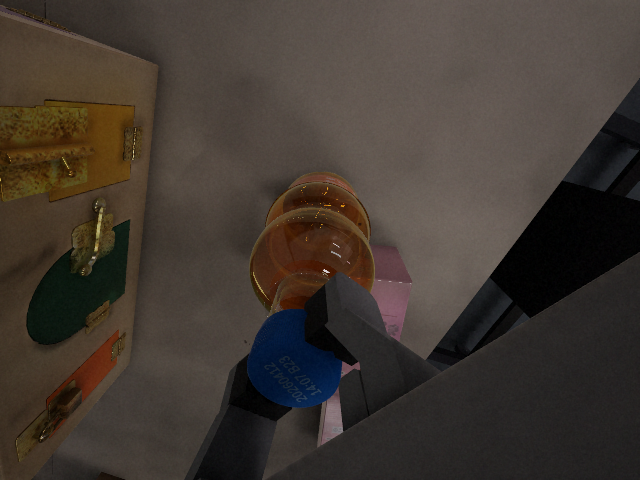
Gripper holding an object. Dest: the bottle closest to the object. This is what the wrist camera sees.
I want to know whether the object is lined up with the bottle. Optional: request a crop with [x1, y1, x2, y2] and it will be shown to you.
[230, 240, 390, 400]
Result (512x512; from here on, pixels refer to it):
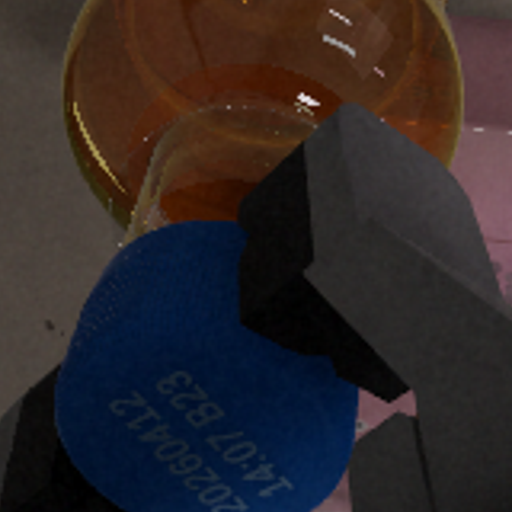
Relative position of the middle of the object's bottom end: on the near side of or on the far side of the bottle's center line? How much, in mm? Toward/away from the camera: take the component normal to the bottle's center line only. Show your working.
Leading end at [225, 326], bottle at [240, 242]
Gap along the axis ≈ 11.3 mm
Pushed straight on, it lands at [236, 254]
Its miss has a component of 13.0 px to the far side
Scale that way ≈ 6.99 px/mm
Offset = 13.0 / 6.99 = 1.9 mm
Answer: 1.9 mm to the far side
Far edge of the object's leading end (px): [211, 421]
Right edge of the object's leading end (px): [358, 351]
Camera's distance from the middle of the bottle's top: 10.6 cm
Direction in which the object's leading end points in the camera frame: [0.11, -0.39, 0.91]
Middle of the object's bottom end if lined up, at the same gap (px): [229, 313]
